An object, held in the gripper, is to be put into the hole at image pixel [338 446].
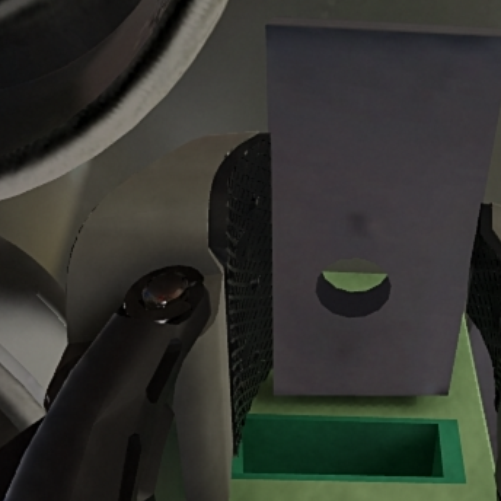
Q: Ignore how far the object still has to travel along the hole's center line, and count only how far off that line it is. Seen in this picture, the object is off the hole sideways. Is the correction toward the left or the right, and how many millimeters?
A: Toward the left, 5.5 mm

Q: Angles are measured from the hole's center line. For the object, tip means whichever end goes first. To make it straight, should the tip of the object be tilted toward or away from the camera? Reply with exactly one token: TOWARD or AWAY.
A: TOWARD

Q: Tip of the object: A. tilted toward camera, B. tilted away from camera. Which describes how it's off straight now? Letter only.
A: B

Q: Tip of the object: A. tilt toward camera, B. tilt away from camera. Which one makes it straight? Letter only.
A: A

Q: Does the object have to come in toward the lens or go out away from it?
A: in
